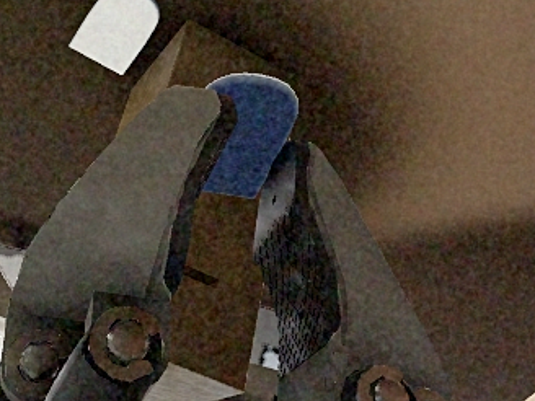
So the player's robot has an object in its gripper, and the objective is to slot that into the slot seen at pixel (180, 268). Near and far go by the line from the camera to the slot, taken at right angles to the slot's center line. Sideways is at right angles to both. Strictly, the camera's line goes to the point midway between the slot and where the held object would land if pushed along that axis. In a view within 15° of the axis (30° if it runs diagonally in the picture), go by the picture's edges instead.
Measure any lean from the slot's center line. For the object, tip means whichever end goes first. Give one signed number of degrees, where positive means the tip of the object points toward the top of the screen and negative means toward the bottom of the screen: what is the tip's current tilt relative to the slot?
-14
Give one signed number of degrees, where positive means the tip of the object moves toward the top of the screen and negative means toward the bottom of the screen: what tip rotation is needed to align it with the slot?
14
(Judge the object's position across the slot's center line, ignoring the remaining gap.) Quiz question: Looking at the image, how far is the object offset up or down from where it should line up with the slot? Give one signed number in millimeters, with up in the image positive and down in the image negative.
+10.6 mm
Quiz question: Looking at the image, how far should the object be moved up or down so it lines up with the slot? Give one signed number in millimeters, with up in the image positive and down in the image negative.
-10.6 mm
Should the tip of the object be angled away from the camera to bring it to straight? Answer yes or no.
no
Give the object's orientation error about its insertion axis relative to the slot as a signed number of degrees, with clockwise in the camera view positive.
-9°
